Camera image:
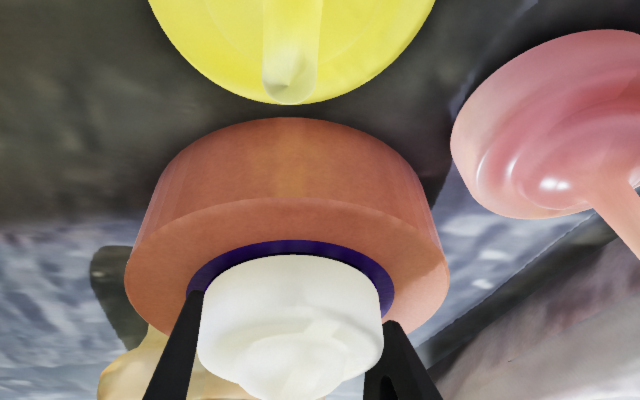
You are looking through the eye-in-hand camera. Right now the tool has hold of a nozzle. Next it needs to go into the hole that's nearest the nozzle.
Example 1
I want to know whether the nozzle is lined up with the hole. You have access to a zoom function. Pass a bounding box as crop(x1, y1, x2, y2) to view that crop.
crop(110, 90, 420, 400)
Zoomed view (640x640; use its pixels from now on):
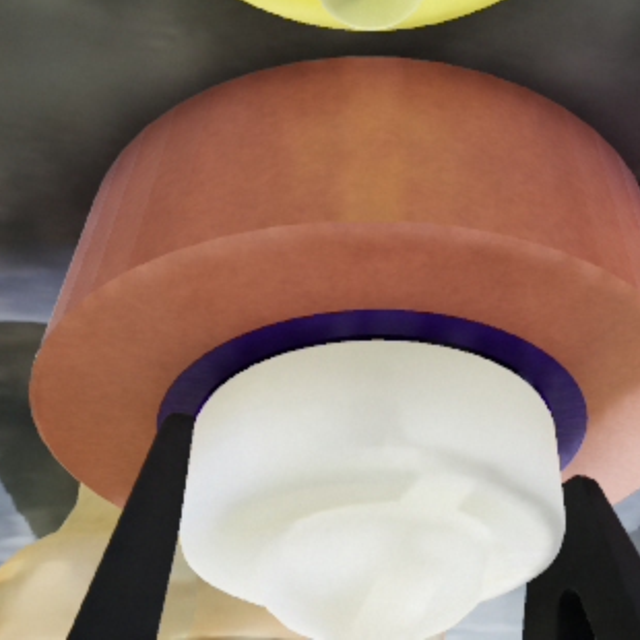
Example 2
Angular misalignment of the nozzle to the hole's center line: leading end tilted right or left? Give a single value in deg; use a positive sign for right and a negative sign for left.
0
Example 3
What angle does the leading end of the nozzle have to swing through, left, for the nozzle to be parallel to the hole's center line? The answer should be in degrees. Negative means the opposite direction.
0
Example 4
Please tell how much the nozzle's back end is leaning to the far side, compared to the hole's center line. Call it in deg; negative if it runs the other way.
0
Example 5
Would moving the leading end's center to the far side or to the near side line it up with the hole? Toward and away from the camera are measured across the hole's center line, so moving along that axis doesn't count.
Far side
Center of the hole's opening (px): (374, 445)
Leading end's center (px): (374, 442)
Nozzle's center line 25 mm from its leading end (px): (373, 621)
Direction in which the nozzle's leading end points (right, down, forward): [-0.04, -0.73, 0.68]
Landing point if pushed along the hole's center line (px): (374, 436)
